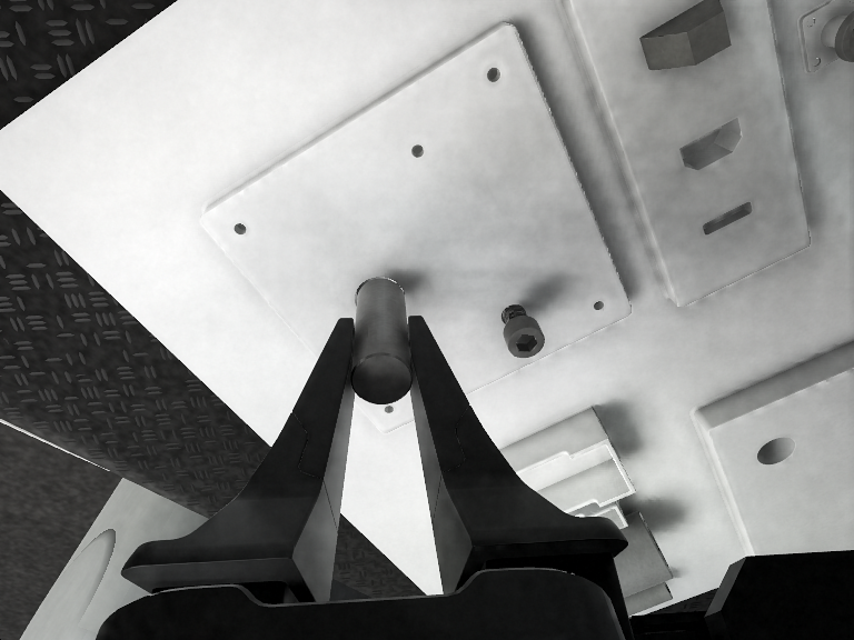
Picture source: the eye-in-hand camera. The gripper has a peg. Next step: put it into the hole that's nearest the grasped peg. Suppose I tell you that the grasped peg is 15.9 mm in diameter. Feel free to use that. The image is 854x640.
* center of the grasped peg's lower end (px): (381,299)
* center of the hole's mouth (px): (379,299)
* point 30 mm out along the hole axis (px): (381,348)
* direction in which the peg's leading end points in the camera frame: [-0.08, -0.45, 0.89]
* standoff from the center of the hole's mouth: 0.7 cm
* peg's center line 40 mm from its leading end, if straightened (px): (383,372)
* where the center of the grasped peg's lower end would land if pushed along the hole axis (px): (380,290)

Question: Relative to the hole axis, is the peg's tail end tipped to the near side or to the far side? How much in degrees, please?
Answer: near side, 5°

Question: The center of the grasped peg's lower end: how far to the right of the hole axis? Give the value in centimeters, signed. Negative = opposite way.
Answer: 0.0

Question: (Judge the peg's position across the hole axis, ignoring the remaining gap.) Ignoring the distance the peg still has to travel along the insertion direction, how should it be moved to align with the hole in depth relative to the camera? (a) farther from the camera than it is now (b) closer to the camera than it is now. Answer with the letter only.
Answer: a

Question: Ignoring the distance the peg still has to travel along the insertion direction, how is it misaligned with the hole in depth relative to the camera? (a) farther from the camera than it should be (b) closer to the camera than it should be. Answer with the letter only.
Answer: b
